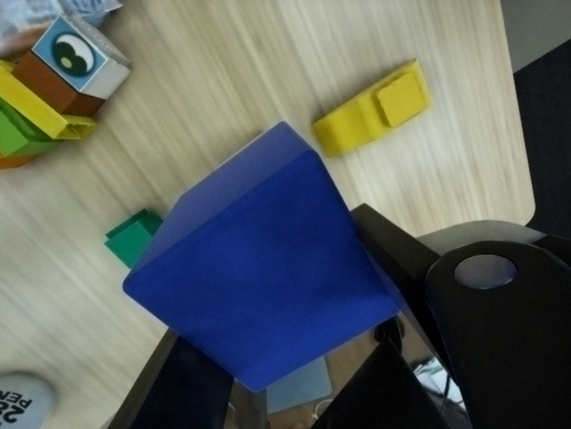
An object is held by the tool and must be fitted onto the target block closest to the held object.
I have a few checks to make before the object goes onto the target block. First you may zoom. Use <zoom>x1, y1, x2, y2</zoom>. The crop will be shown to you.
<zoom>130, 50, 400, 320</zoom>
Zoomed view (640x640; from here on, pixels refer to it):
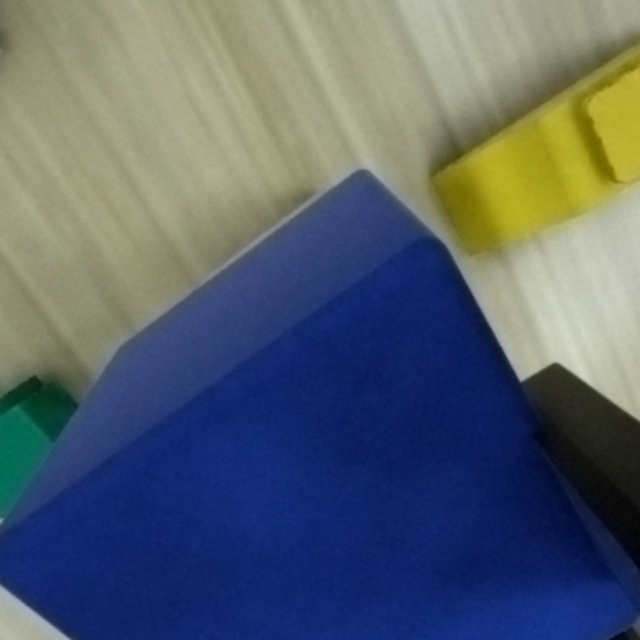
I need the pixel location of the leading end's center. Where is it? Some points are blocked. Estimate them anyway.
(323, 380)
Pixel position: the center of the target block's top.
(322, 336)
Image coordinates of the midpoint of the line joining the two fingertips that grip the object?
(369, 544)
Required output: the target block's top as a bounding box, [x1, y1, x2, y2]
[174, 183, 455, 470]
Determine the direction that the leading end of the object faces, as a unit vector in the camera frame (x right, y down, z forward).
[-0.13, -0.43, 0.90]
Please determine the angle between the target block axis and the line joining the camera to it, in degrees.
12
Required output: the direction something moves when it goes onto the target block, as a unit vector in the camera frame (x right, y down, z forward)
[-0.12, -0.30, 0.95]
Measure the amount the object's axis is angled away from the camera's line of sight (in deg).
25
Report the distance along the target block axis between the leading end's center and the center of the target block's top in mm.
Unclear from nearly end-on: probably 57 to 75 mm. A side view would settle it.
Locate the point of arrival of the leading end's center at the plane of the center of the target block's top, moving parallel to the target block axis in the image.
(312, 315)
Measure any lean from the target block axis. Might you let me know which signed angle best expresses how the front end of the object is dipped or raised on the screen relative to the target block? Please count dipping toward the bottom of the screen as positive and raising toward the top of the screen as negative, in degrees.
-8°
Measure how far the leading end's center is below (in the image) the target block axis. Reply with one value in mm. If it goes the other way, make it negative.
-6.2
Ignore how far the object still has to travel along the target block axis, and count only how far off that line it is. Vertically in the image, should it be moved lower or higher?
Lower
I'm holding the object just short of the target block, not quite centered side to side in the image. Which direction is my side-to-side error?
Leftward.
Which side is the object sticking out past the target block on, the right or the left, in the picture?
left
